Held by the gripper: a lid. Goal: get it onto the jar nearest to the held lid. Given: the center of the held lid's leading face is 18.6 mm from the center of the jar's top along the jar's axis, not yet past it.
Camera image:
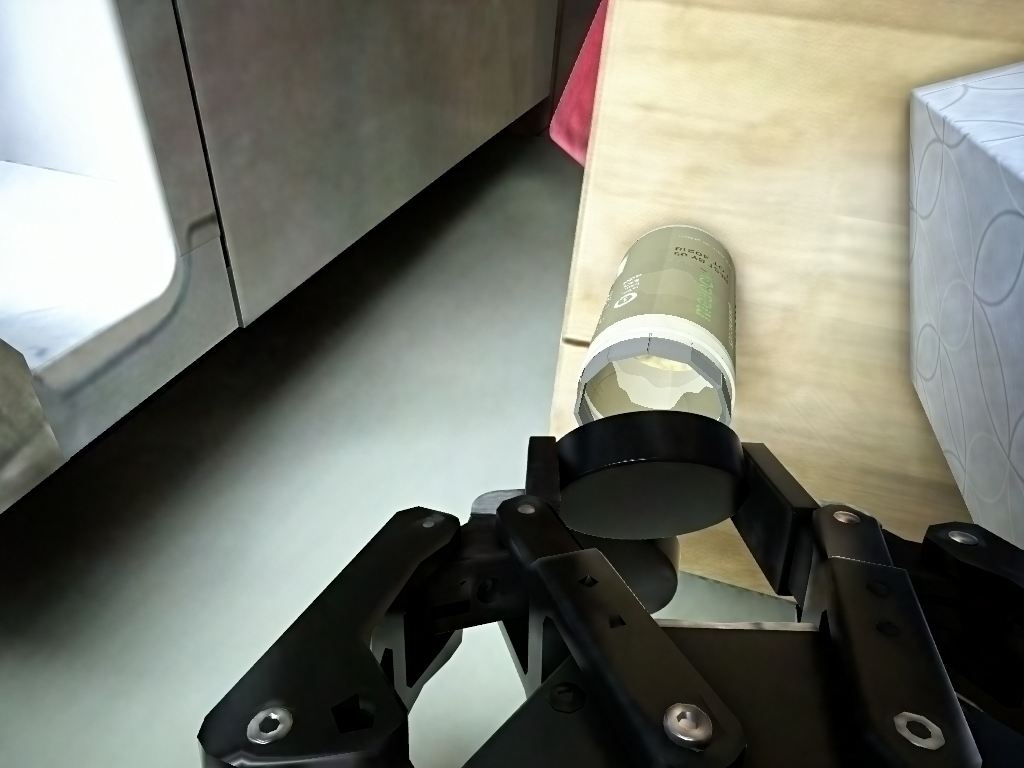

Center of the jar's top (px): [649, 417]
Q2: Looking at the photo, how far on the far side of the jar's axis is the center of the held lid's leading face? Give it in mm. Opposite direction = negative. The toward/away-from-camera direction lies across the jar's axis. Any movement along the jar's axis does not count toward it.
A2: 0.5
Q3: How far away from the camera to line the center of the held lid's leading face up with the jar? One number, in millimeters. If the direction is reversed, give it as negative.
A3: -0.5
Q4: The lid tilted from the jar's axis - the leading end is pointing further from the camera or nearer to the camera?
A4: Nearer
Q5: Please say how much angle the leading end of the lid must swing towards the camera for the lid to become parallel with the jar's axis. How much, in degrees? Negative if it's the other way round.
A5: -21
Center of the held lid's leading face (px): [641, 459]
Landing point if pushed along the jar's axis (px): [649, 418]
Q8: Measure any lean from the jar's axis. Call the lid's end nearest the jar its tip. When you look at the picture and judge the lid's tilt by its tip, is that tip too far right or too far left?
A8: The tip is too far left.
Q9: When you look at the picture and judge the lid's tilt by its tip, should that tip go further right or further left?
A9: The tip should go further right.
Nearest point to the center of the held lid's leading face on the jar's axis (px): [641, 457]
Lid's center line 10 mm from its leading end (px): [646, 494]
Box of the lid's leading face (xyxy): [547, 409, 740, 498]
